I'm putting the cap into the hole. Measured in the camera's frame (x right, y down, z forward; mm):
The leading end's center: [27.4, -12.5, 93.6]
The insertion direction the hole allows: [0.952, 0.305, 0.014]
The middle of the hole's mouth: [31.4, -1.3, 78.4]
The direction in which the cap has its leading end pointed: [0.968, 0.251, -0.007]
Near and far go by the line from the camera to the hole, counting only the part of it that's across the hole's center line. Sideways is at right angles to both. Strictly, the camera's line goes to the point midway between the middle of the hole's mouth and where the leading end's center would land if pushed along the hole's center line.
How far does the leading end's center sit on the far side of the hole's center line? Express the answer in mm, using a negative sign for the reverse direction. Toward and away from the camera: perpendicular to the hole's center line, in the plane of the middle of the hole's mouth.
16.8
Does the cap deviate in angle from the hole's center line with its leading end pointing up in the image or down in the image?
up
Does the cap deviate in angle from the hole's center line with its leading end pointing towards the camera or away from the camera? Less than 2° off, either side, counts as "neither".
neither
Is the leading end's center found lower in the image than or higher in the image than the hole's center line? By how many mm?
6.6 mm higher
